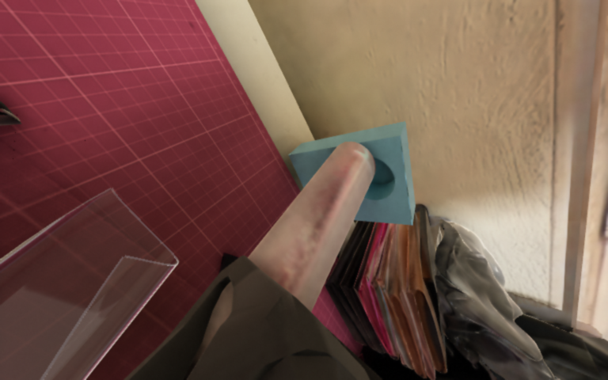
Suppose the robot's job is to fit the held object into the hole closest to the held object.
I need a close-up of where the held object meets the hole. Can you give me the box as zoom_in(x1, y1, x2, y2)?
zoom_in(230, 90, 460, 320)
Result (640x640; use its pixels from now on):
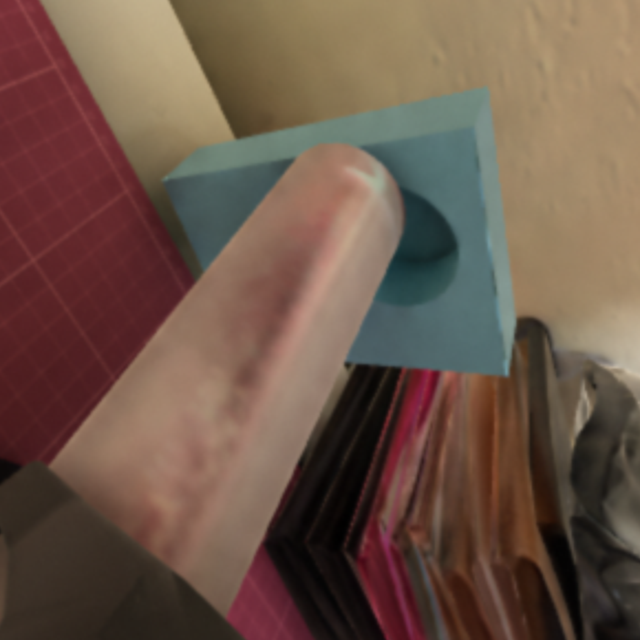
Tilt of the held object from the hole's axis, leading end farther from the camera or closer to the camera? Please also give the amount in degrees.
0.6° closer
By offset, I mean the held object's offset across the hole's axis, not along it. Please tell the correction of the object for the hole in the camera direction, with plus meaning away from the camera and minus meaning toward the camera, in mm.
+9.4 mm
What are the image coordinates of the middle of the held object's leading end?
(343, 206)
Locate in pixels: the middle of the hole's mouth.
(388, 249)
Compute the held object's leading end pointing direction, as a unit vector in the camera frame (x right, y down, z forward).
[0.49, -0.60, 0.63]
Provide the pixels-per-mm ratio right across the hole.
3.2
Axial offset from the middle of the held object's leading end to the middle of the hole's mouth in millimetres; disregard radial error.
2.1 mm
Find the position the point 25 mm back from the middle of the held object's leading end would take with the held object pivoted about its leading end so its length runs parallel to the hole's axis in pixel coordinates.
(316, 250)
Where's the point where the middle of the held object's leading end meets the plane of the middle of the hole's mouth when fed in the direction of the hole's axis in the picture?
(345, 203)
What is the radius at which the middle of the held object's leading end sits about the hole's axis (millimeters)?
21.0
